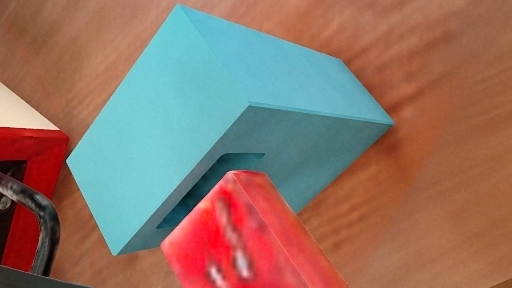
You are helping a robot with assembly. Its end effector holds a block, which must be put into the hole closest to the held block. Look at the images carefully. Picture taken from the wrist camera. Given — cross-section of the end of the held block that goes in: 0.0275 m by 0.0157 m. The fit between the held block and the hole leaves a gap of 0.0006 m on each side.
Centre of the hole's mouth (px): [210, 191]
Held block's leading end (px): [211, 206]
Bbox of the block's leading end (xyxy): [156, 167, 265, 244]
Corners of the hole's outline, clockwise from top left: [223, 152], [267, 152], [200, 222], [153, 229]
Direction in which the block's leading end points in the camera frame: [-0.54, -0.72, 0.43]
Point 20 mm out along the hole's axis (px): [253, 259]
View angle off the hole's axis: 68°
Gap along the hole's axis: 3.8 mm
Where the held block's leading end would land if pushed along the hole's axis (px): [204, 194]
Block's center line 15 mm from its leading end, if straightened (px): [244, 259]
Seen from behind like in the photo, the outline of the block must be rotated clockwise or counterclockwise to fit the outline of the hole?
counterclockwise
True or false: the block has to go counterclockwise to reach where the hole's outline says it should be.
True.
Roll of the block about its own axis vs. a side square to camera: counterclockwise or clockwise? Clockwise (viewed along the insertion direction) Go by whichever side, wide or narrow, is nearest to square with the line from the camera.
Counterclockwise
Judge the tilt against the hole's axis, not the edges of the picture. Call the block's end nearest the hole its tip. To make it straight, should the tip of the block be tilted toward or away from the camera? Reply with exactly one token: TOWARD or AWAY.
TOWARD
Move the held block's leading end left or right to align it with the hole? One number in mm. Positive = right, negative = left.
1.8
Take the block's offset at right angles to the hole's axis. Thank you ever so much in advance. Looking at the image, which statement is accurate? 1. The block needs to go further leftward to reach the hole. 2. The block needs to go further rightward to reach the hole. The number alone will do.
2
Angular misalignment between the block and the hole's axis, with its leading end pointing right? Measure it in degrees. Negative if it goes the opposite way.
-1
